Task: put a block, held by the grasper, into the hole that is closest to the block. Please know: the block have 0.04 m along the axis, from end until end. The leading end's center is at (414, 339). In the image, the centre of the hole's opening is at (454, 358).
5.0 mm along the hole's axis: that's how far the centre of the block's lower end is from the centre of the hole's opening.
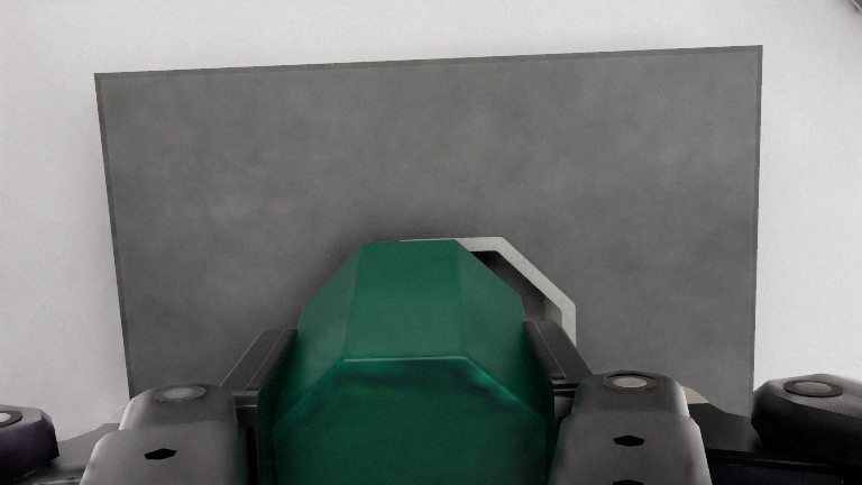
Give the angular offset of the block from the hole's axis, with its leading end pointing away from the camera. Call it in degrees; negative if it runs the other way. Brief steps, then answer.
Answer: Leading end at (414, 339)
30 mm back along its center line: (411, 440)
If it were straight, that would be at (412, 402)
The difference has a component of 39.4 px farther from the camera
At about 6.68 px/mm, that's 39.4 / 6.68 = 5.9 mm
Its tail end leans asin(5.9 / 30) = 11° that way, so its leading end points closer to the camera
Answer: -11
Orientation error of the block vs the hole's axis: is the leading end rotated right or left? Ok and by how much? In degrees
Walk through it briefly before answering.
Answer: Leading end at (414, 339)
30 mm back along its center line: (411, 440)
If it were straight, that would be at (412, 402)
The difference has a component of 2.8 px left
At about 7.07 px/mm, that's 2.8 / 7.07 = 0.4 mm
Its tail end leans asin(0.4 / 30) = 1° that way, so its leading end points right
Answer: right, 1 deg
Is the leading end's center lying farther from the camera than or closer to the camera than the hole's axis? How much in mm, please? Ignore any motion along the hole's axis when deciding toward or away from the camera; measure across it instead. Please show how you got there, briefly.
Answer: Leading end at (414, 339), hole at (454, 358)
Gap along the axis ≈ 5.0 mm
Pushed straight in, it lands at (414, 331)
Its miss has a component of 28.8 px closer to the camera
Scale that way ≈ 5.36 px/mm
Offset = 28.8 / 5.36 = 5.4 mm
Answer: closer, 5.4 mm
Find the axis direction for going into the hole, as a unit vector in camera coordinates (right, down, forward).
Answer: [-0.01, -0.19, 0.98]
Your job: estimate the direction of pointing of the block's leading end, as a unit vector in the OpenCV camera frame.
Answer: [0.00, -0.38, 0.93]
